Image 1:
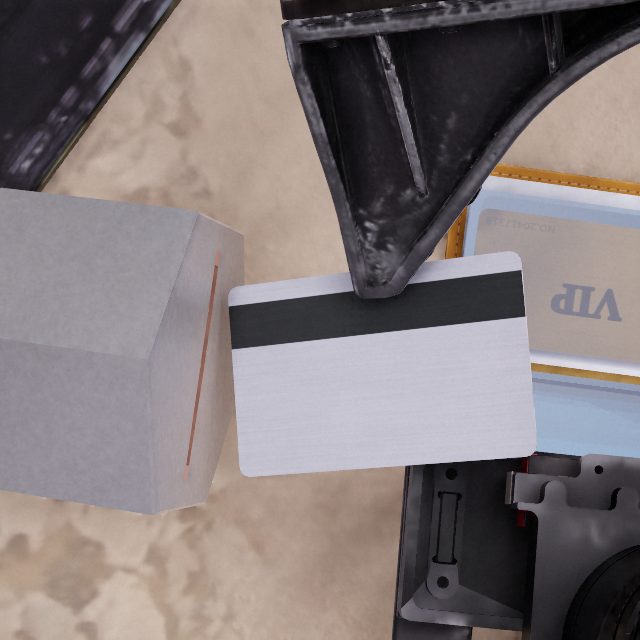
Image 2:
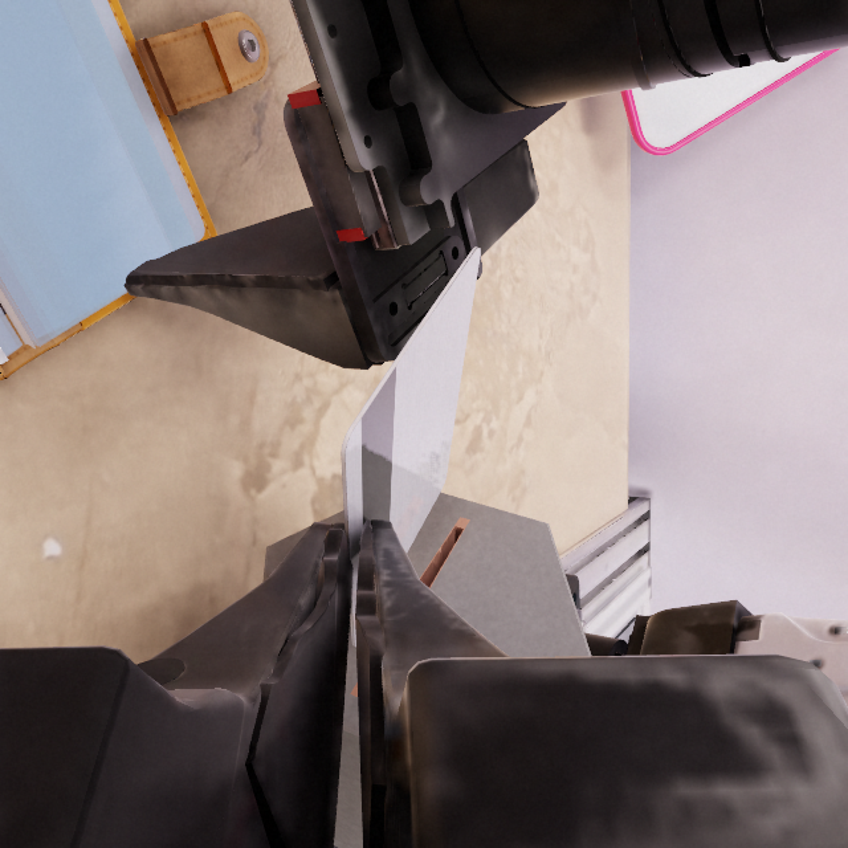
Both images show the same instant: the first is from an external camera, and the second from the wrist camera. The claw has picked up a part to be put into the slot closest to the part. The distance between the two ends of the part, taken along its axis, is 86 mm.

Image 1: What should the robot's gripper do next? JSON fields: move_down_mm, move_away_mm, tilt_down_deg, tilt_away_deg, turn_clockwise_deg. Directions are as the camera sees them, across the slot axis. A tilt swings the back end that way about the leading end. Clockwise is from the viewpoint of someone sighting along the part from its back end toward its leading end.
{"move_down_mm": -3.4, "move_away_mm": -5.5, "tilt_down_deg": 13, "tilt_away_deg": 11, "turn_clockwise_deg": 0}
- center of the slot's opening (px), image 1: [202, 365]
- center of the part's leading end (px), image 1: [234, 382]
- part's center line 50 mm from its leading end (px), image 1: [400, 365]
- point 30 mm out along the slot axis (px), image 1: [305, 379]
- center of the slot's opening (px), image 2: [416, 596]
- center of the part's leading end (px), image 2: [402, 559]
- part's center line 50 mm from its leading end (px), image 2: [410, 449]
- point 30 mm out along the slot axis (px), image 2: [413, 513]
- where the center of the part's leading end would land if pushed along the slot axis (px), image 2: [403, 581]
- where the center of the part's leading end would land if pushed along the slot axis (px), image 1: [206, 378]

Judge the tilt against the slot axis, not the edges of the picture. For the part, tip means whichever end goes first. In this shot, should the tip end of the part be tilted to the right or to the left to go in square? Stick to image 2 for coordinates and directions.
It should be tilted to the right.
